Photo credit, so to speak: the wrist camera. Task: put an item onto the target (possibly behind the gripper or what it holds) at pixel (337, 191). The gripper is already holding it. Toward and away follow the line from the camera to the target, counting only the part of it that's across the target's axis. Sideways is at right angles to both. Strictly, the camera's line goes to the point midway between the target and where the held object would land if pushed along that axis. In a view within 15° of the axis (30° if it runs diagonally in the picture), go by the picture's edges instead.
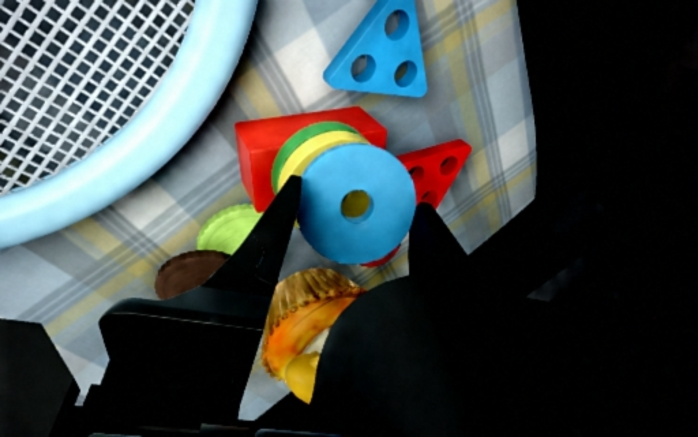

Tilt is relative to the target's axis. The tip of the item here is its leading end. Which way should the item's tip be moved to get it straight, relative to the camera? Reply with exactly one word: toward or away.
toward

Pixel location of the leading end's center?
(353, 202)

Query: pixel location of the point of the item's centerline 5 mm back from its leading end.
(356, 204)

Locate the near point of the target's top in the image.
(307, 153)

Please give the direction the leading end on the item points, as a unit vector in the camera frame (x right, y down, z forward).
[-0.16, -0.25, 0.96]

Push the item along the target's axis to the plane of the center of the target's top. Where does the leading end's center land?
(342, 188)

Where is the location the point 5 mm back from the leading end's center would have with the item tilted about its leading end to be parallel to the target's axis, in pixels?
(359, 209)
